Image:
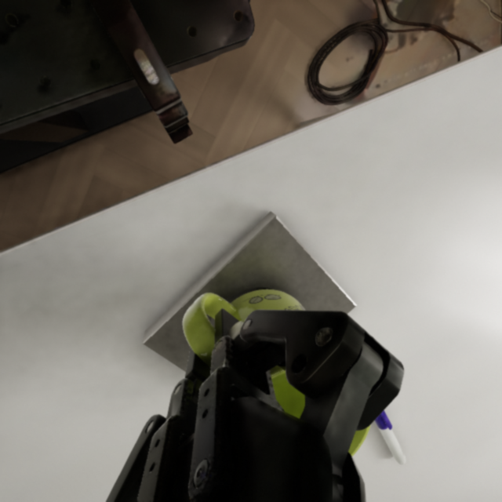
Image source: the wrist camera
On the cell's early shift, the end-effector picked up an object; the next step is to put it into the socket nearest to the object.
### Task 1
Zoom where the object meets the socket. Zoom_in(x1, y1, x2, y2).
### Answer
zoom_in(120, 190, 350, 420)
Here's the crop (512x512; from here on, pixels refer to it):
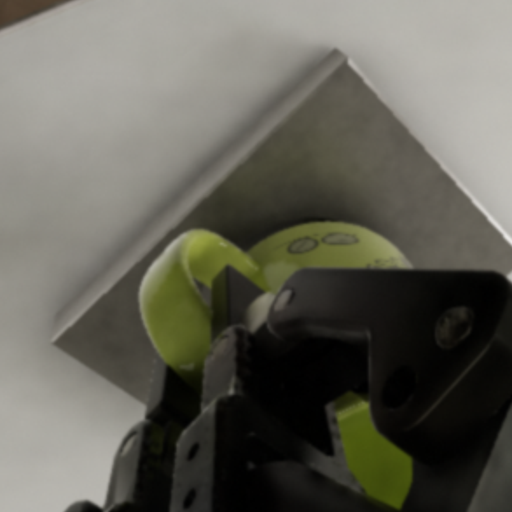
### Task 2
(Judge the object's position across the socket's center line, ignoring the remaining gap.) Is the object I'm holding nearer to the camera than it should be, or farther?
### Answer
It's nearer than it should be.
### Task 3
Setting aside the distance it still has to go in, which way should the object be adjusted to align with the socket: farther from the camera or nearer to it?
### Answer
Farther
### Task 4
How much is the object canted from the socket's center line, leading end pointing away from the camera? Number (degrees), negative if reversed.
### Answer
3
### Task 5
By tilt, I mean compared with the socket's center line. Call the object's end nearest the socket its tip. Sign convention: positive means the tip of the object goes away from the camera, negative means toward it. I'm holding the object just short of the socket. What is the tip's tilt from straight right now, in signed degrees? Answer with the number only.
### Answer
3
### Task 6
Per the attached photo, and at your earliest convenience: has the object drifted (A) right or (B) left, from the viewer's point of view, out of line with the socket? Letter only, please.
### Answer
A
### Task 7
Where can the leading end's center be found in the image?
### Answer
(317, 320)
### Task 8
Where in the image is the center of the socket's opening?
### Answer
(299, 309)
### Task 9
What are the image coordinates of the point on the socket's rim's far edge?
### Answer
(328, 383)
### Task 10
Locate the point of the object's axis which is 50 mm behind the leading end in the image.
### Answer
(352, 409)
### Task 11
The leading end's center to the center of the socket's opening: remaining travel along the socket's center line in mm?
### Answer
23 mm
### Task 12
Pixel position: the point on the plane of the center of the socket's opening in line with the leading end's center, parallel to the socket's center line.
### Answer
(304, 288)
